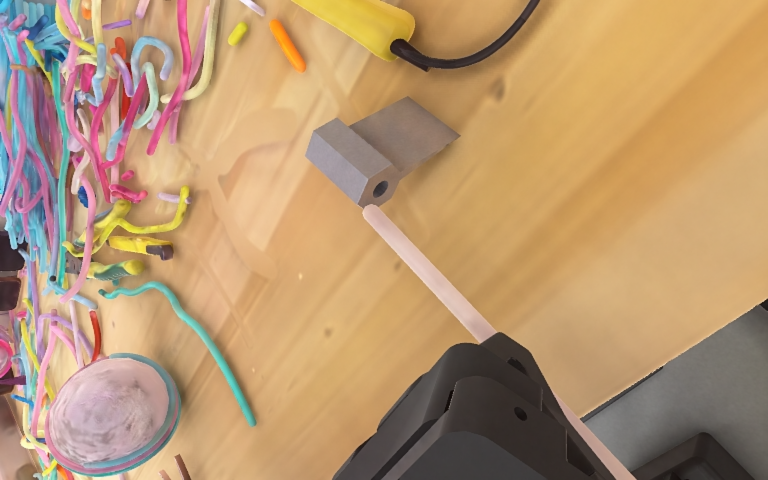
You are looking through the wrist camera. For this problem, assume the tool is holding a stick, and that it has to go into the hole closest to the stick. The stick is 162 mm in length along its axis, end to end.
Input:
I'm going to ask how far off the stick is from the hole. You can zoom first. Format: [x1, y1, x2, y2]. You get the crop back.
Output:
[310, 160, 420, 270]
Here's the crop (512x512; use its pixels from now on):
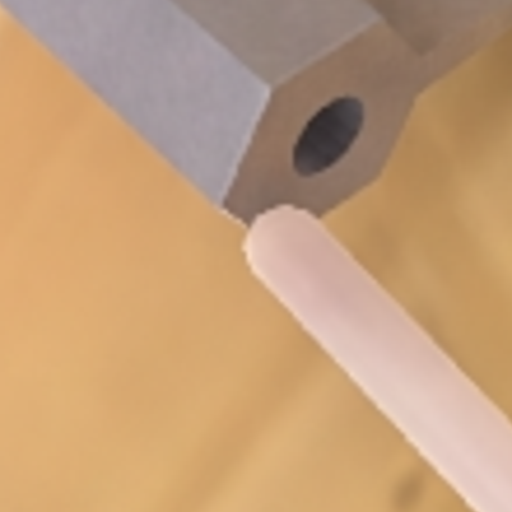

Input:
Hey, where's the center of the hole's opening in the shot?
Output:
(328, 136)

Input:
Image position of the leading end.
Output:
(262, 221)

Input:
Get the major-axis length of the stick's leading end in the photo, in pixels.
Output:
67 px

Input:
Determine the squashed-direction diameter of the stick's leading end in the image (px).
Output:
32 px

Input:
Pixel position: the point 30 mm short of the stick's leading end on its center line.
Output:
(464, 438)

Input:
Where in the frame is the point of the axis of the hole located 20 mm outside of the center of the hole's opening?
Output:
(467, 258)

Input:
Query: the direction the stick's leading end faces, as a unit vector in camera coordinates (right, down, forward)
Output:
[-0.62, -0.67, 0.41]

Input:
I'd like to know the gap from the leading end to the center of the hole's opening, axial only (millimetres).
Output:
4.3 mm

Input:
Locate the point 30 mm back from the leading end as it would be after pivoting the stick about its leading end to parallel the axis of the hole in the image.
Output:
(478, 421)

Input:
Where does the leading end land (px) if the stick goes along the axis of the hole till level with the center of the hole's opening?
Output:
(234, 195)

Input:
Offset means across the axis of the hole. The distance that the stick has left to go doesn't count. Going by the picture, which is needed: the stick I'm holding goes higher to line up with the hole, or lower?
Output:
higher

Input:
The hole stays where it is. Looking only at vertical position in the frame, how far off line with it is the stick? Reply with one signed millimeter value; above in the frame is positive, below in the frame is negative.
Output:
-10.4 mm

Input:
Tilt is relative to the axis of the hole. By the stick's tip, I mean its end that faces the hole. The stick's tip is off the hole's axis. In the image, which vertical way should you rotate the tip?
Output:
Down

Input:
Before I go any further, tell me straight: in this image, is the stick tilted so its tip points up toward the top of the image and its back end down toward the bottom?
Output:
Yes

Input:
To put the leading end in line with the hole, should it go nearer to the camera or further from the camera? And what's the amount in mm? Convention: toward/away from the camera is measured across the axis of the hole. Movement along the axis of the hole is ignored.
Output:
further, 6.0 mm

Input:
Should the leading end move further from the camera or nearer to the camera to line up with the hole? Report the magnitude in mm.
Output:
further, 6.0 mm
